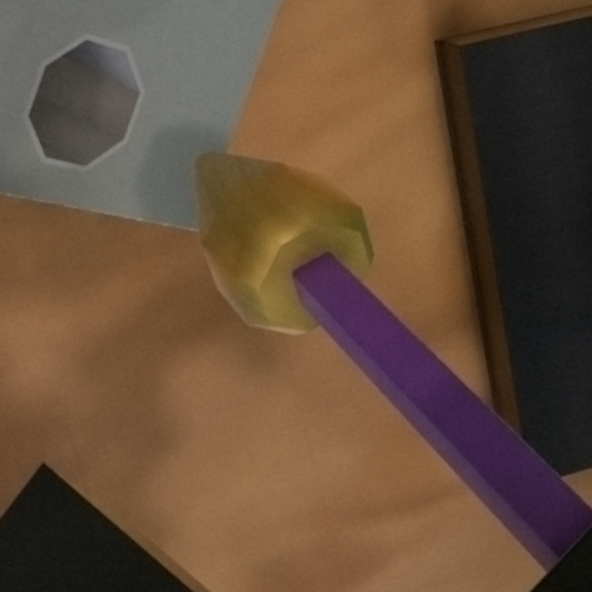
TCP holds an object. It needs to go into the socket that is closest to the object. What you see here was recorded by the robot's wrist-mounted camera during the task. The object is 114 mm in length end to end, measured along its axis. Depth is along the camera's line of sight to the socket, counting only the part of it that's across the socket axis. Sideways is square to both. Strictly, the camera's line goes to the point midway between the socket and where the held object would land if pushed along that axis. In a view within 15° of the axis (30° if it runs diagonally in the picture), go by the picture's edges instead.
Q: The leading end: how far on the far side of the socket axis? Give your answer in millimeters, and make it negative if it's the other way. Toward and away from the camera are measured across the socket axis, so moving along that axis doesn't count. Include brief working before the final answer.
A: Leading end at (206, 165), socket at (86, 104)
Gap along the axis ≈ 20.8 mm
Pushed straight in, it lands at (88, 106)
Its miss has a component of 3.8 px further from the camera
Scale that way ≈ 7.16 px/mm
Offset = 3.8 / 7.16 = 0.5 mm
Answer: 0.5
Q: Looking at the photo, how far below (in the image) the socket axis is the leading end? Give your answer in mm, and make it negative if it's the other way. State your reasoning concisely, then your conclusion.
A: Leading end at (206, 165), socket at (86, 104)
Gap along the axis ≈ 20.8 mm
Pushed straight in, it lands at (88, 106)
Its miss has a component of 1.1 px toward the bottom of the picture
Scale that way ≈ 9.09 px/mm
Offset = 1.1 / 9.09 = 0.1 mm
Answer: 0.1
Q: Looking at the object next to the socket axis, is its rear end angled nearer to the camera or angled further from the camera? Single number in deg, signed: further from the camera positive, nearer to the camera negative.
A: -9
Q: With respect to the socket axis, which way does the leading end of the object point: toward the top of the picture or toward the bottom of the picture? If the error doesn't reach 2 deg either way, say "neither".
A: up
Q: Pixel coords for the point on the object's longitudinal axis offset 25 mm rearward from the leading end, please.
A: (333, 296)
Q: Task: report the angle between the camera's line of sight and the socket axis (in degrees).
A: 38
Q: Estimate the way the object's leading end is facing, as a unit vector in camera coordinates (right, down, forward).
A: [-0.41, -0.41, 0.81]
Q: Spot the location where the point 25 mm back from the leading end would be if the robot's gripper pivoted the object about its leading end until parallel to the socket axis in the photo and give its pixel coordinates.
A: (392, 257)
